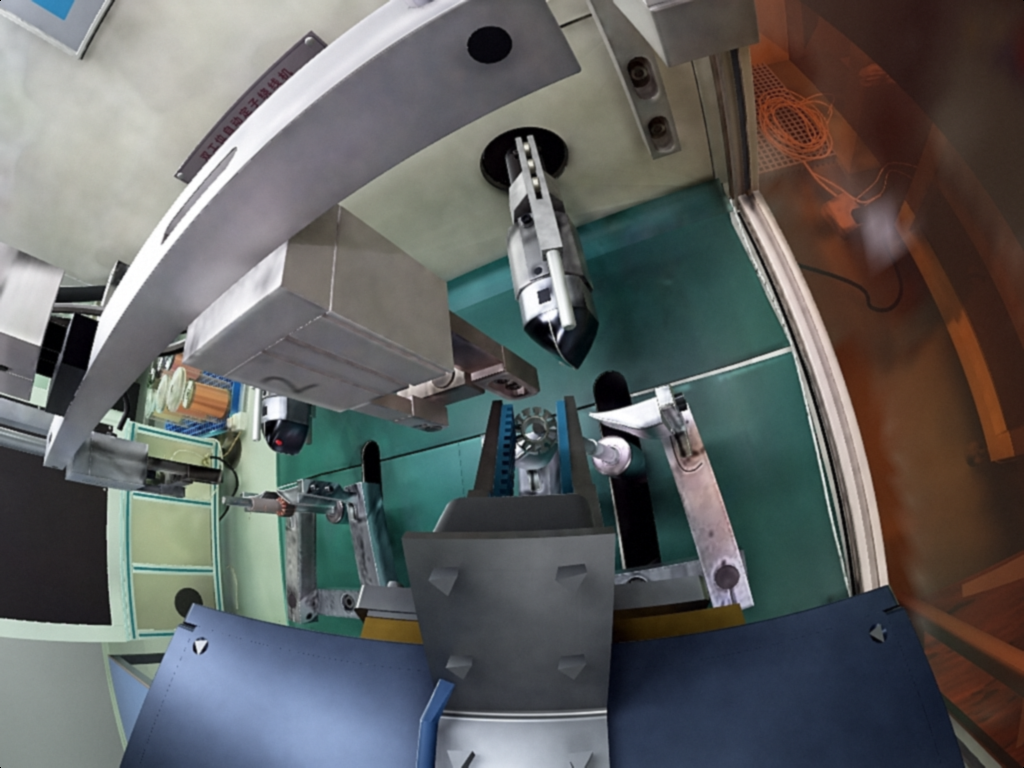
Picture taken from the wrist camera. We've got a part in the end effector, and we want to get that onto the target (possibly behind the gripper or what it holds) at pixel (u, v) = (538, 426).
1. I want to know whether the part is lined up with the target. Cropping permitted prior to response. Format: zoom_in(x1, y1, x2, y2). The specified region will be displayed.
zoom_in(480, 380, 580, 480)
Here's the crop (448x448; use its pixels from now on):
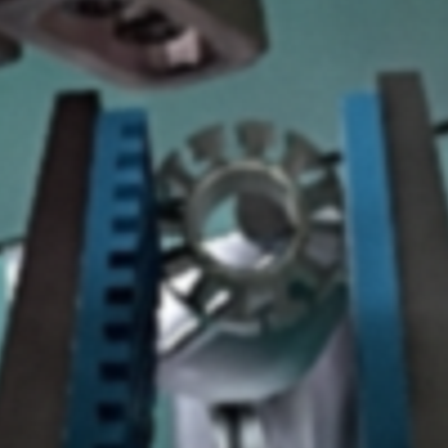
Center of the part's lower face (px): (249, 238)
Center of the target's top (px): (264, 206)
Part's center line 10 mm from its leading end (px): (245, 221)
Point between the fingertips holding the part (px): (244, 171)
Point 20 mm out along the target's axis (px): (167, 167)
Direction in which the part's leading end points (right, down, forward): [0.08, 0.25, 0.96]
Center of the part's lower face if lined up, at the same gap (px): (241, 197)
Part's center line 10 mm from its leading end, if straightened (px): (201, 220)
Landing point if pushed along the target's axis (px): (272, 246)
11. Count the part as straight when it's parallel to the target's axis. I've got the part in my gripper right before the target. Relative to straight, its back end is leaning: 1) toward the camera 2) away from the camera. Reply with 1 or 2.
1
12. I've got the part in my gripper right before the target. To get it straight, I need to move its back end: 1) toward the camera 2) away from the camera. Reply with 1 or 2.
2
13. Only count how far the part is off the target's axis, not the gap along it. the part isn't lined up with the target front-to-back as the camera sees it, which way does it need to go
back, away from the camera
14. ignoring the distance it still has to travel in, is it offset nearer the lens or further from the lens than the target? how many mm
nearer the lens, 2.2 mm
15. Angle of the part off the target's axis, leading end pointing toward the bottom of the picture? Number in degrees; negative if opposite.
7.3
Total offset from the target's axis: 3.9 mm
